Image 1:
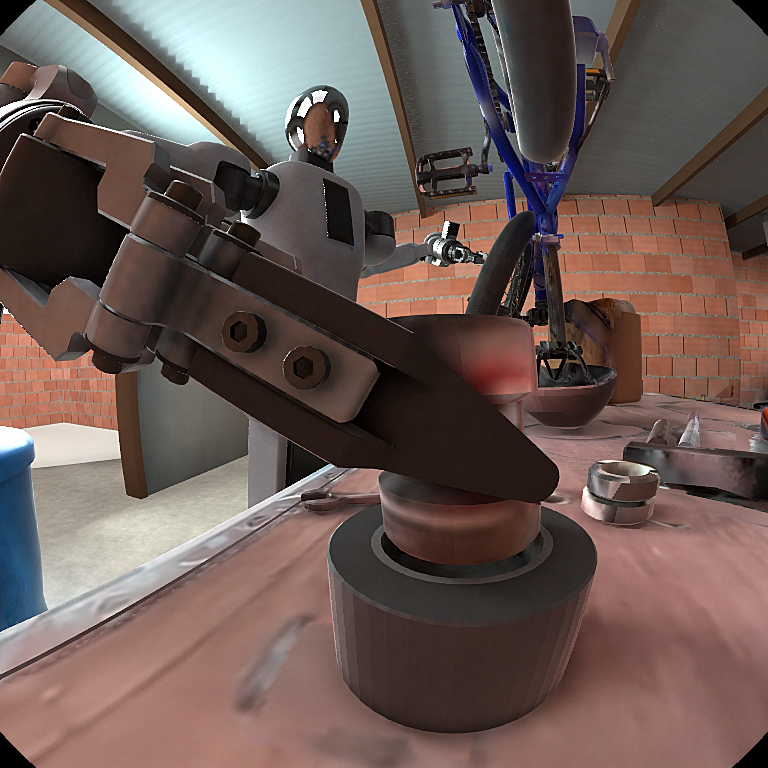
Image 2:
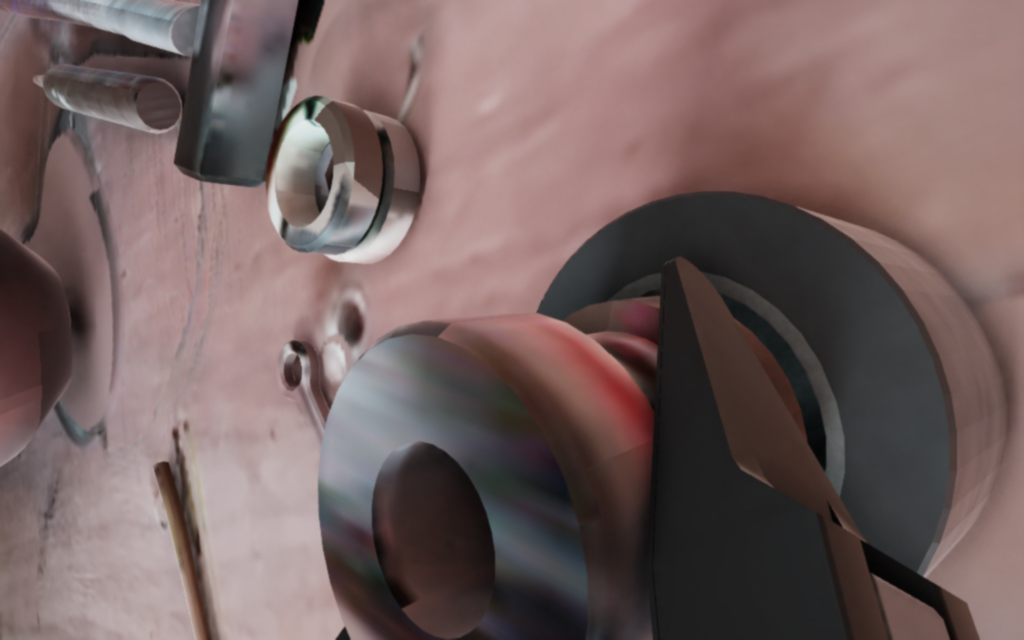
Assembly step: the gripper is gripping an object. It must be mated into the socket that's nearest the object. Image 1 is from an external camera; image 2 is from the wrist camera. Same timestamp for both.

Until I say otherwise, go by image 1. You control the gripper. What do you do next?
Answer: It's lined up and straight, so slide it straight in.
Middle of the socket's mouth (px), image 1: x=463, y=538
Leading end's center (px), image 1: x=462, y=528
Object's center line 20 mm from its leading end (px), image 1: x=465, y=443
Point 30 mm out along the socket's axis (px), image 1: x=468, y=406
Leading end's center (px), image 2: x=678, y=428
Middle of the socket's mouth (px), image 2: x=687, y=424
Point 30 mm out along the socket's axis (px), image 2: x=540, y=456
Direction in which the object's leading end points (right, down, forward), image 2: [0.65, 0.00, 0.76]
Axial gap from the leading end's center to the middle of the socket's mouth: 2.2 mm
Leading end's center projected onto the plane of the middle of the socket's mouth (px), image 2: x=686, y=427
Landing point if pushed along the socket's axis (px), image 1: x=462, y=537

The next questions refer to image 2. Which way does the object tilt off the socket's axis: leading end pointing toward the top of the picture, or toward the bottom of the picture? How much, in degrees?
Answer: 0.4° up
